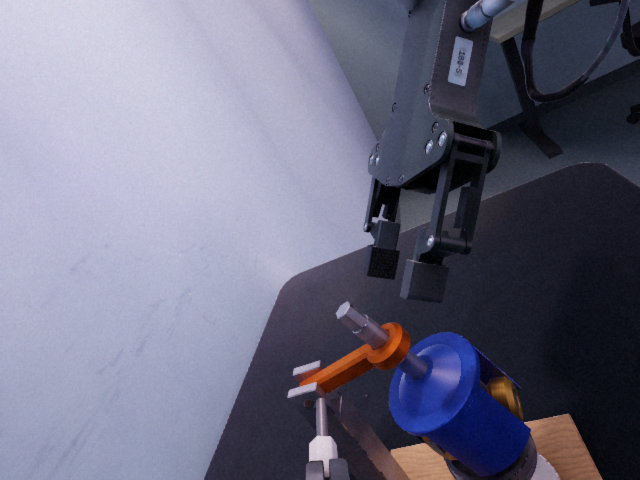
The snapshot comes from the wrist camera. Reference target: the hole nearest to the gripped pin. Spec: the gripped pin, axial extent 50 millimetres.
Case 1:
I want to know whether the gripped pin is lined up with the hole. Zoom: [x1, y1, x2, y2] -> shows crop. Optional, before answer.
[270, 380, 370, 480]
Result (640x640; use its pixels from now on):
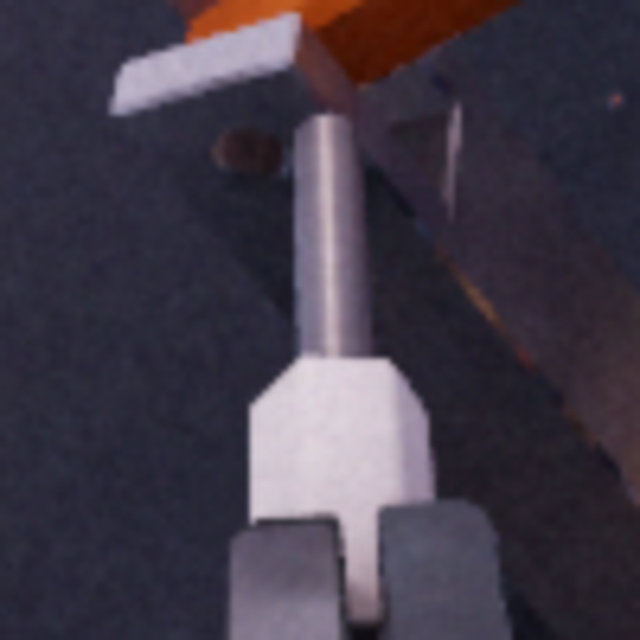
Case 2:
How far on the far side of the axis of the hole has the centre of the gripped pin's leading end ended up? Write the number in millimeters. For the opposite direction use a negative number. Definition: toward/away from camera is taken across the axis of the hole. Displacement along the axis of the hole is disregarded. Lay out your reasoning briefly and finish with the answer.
Leading end at [327, 131], hole at [252, 154]
Gap along the axis ≈ 1.8 mm
Pushed straight in, it lands at [329, 114]
Its miss has a component of 54.1 px nearer to the camera
Scale that way ≈ 6.96 px/mm
Offset = 54.1 / 6.96 = 7.8 mm
Answer: -7.8
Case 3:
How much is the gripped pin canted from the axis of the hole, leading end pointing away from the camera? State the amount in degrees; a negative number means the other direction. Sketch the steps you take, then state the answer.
If it were straight, the gripped pin would be seen about 54° from end-on
It's seen about 46° from end-on
Its tail end leans 54 - 46 = 8° nearer to the camera, so its leading end points further from the camera
Answer: 8
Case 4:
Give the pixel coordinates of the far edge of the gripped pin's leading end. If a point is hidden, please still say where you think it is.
[323, 156]
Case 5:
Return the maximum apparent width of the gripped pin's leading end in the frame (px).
66 px
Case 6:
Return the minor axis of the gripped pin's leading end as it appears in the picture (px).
50 px
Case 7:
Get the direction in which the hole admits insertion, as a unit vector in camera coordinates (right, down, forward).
[0.13, -0.50, 0.86]
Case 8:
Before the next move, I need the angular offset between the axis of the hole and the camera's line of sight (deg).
54°
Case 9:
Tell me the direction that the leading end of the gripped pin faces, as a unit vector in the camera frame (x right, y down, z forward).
[-0.03, -0.39, 0.92]
